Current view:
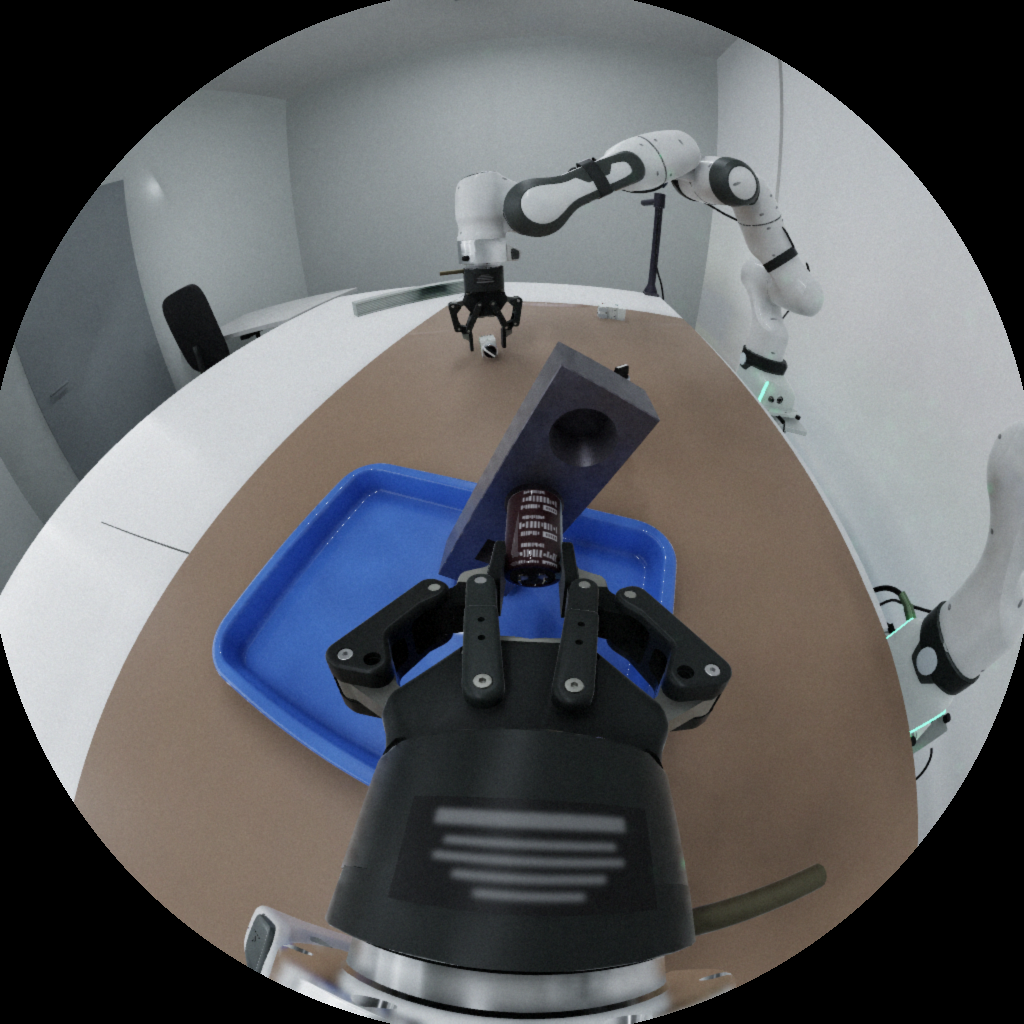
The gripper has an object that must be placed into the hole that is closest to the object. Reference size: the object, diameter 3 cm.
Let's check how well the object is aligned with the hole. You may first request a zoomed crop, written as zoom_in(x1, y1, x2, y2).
zoom_in(440, 410, 640, 610)
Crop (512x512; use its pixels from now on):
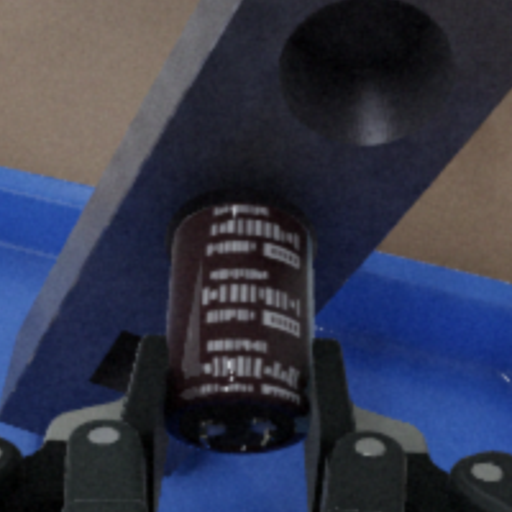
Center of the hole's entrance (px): (241, 245)
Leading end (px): (242, 241)
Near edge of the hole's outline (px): (243, 187)
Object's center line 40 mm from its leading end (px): (237, 410)
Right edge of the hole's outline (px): (317, 249)
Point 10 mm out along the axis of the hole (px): (239, 277)
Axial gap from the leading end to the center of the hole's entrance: 0.006 m
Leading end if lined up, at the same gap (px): (240, 265)
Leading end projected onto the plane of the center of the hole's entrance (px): (243, 221)
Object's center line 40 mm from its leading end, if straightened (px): (235, 387)
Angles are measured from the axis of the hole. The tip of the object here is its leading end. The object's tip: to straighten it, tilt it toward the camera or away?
Away, by 12°.
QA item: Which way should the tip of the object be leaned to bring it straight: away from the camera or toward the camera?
The tip should be leaned 12° away from the camera.
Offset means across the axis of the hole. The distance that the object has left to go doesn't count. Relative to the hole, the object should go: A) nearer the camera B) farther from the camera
B
